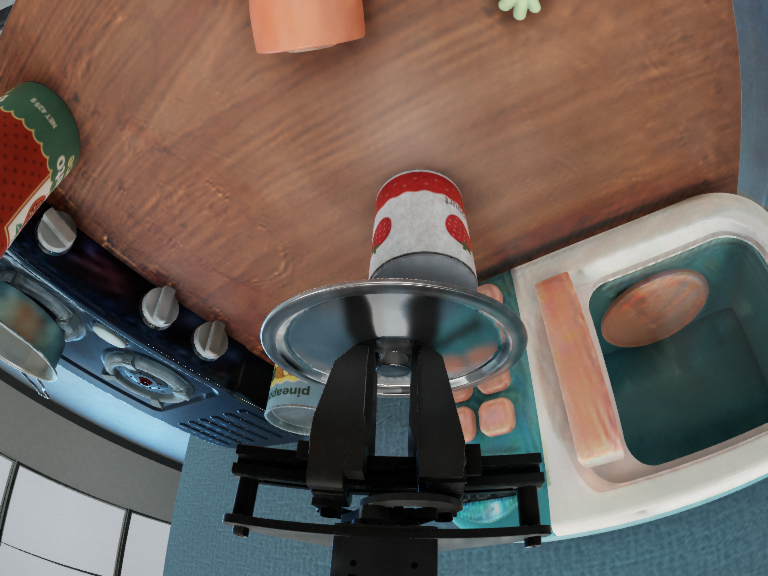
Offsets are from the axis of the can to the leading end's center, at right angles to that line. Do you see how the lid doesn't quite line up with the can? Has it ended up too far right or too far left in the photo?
It's ended up too far left.
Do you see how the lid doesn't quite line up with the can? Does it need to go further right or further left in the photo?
It needs to go further right.
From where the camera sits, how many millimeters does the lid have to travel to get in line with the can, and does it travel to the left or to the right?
11.5 mm, to the right
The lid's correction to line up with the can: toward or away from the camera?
Toward
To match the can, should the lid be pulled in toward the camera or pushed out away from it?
Pulled in
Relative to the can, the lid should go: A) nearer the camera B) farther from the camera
A
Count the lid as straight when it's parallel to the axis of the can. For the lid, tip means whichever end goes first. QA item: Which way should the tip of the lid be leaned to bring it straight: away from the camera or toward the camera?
The tip should be leaned 6° away from the camera.
